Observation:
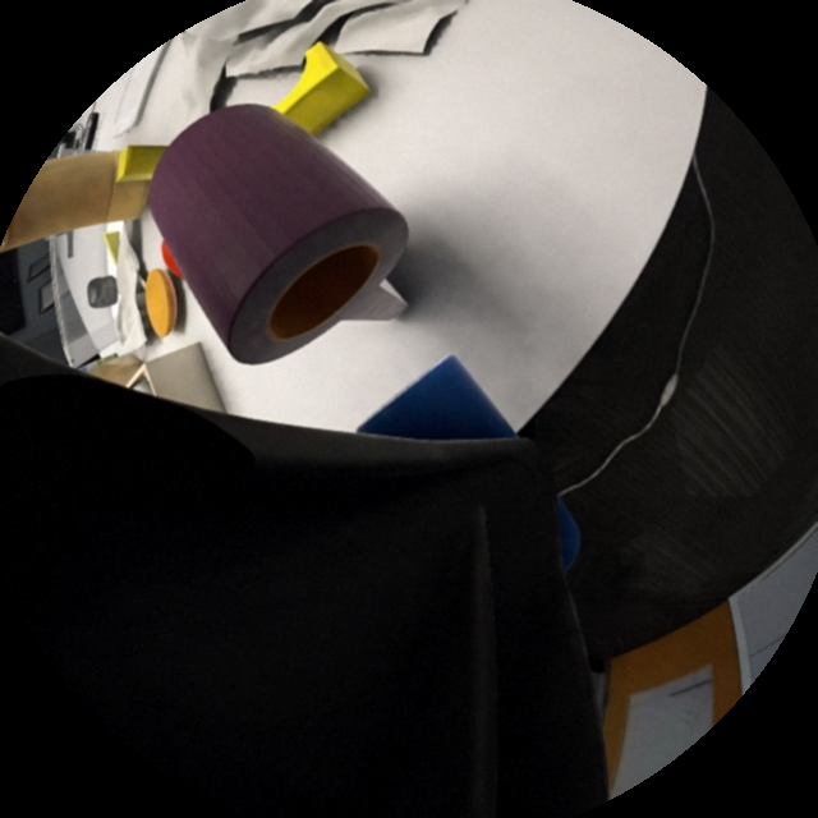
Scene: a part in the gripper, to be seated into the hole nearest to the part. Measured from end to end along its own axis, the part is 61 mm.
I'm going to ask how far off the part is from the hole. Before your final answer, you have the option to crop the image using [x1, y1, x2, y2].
[220, 200, 540, 520]
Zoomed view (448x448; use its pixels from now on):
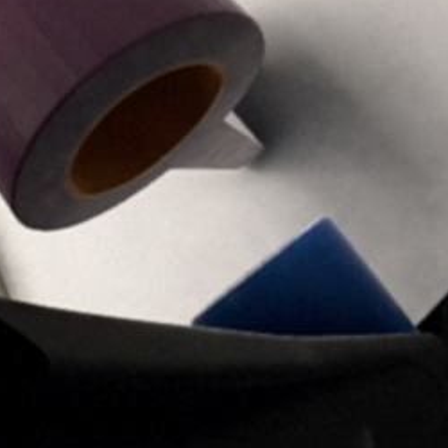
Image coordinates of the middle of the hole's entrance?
(147, 134)
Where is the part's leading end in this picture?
(255, 266)
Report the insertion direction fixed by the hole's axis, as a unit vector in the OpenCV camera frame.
[-0.63, -0.77, -0.08]
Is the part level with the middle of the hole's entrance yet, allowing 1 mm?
no
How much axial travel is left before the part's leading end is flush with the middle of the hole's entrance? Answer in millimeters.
28.7 mm
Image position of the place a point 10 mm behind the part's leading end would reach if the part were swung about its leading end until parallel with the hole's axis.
(292, 312)
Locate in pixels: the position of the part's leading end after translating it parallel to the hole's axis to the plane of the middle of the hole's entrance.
(150, 139)
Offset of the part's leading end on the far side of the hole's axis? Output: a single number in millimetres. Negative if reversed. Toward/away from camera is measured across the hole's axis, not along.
3.0
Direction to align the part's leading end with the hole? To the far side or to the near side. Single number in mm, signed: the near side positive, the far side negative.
3.0
